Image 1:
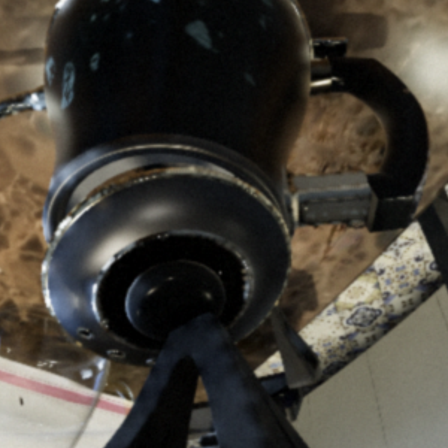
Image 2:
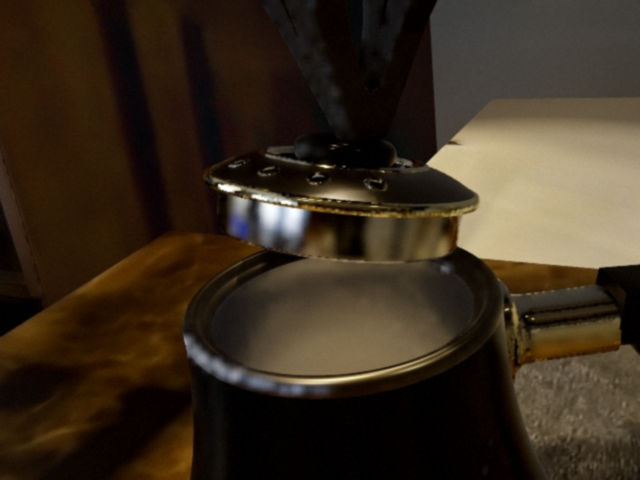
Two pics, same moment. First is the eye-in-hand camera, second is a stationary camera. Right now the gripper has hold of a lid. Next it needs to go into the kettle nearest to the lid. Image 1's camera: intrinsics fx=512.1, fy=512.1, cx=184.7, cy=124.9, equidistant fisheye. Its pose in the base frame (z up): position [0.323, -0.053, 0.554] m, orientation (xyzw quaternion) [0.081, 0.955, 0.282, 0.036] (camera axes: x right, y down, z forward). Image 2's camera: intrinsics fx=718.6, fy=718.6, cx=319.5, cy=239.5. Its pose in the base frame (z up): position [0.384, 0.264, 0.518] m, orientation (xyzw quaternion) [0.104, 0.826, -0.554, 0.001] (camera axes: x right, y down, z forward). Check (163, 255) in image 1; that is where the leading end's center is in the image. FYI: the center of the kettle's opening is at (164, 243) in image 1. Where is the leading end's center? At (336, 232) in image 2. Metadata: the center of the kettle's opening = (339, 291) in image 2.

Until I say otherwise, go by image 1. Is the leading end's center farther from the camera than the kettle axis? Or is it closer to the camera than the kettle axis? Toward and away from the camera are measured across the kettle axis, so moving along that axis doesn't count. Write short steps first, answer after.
Image 1: leading end at (163, 255), kettle at (164, 243)
Image 2: leading end at (336, 232), kettle at (339, 291)
Let g be the gap along the axis, d the offset away from image 1's camera, and s the offset to the right in image 1
s ≈ 0.1 mm
In image 1 it looks 3.9 mm out along the axis: 0.72 g + 0.69 d = 3.9
In image 2 it looks 17.1 mm out along the axis: 0.89 g - 0.45 d - 0.05 s = 17.1
Solving: g = 14.5 mm, d = -9.4 mm
Answer: Closer

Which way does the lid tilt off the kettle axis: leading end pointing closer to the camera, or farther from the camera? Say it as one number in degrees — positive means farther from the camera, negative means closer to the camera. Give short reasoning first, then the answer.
Leading end at (163, 255)
20 mm back along its center line: (173, 293)
If it were straight, that would be at (160, 302)
The difference has a component of 7.8 px closer to the camera
At about 1.97 px/mm, that's 7.8 / 1.97 = 4.0 mm
Its rear end leans asin(4.0 / 20) = 12° that way, so its leading end points farther from the camera
Answer: 12

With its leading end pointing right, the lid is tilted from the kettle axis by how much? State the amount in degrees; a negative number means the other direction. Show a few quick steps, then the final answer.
Leading end at (163, 255)
20 mm back along its center line: (173, 293)
If it were straight, that would be at (160, 302)
The difference has a component of 12.5 px right
At about 3.3 px/mm, that's 12.5 / 3.3 = 3.8 mm
Its rear end leans asin(3.8 / 20) = 11° that way, so its leading end points left
Answer: -11
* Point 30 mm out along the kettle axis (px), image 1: (159, 309)
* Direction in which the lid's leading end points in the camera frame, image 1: [-0.18, -0.38, 0.91]
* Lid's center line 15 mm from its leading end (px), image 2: (341, 182)
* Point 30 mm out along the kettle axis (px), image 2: (328, 193)
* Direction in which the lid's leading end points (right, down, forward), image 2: [-0.09, 0.97, 0.21]
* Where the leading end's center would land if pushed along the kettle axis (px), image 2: (341, 276)
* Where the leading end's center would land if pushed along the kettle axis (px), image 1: (166, 225)

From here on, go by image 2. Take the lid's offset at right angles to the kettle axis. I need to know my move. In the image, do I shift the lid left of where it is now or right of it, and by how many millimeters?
Left of it, 1.2 mm

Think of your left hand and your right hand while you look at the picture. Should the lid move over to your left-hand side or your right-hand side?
It should move over to the left-hand side.
